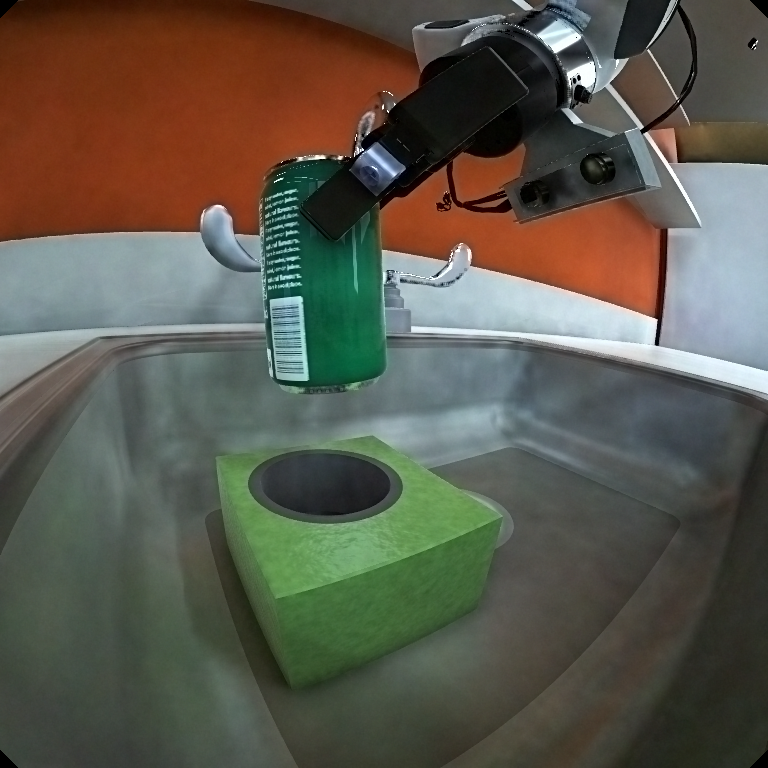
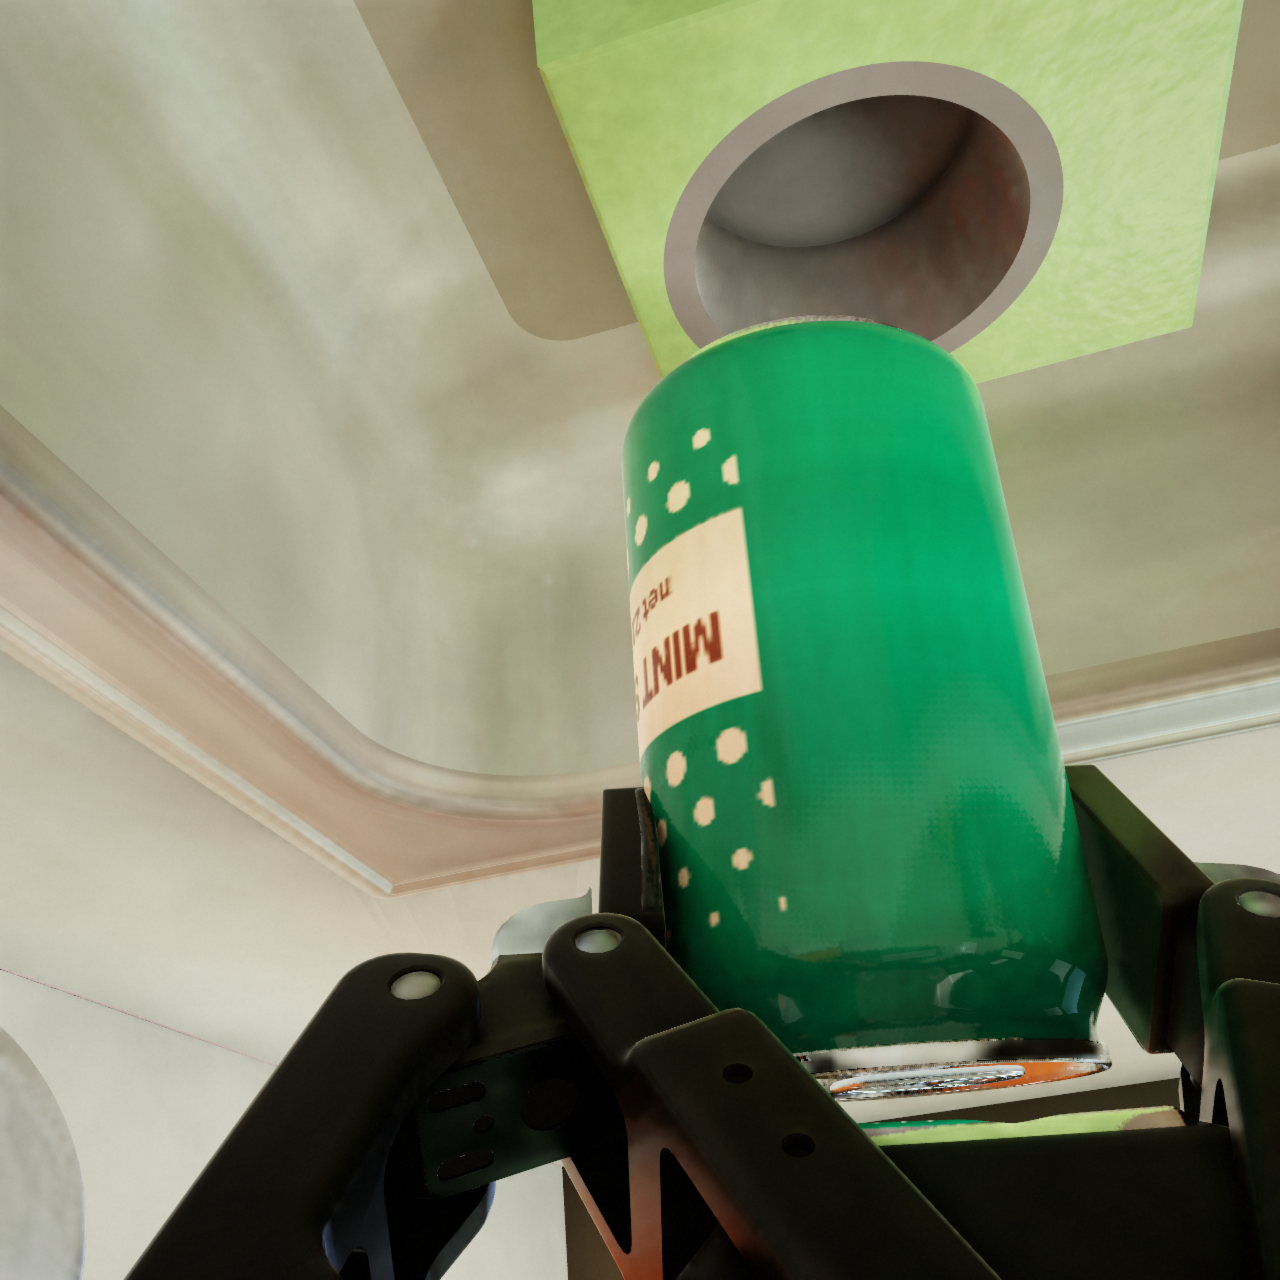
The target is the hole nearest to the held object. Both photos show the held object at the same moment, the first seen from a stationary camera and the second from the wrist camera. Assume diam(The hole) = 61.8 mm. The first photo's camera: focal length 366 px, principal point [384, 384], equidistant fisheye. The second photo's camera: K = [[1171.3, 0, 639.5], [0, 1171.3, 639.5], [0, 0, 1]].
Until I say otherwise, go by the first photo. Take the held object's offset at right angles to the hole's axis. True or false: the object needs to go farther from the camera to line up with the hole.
False

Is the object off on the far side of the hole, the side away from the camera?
Yes

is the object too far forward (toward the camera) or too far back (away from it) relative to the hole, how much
too far back, 20.1 mm

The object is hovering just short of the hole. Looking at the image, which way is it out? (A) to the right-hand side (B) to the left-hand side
A

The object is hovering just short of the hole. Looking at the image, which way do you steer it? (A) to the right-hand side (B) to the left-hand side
B

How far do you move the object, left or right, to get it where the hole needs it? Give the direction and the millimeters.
0.8 mm left

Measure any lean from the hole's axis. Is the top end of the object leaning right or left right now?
Left
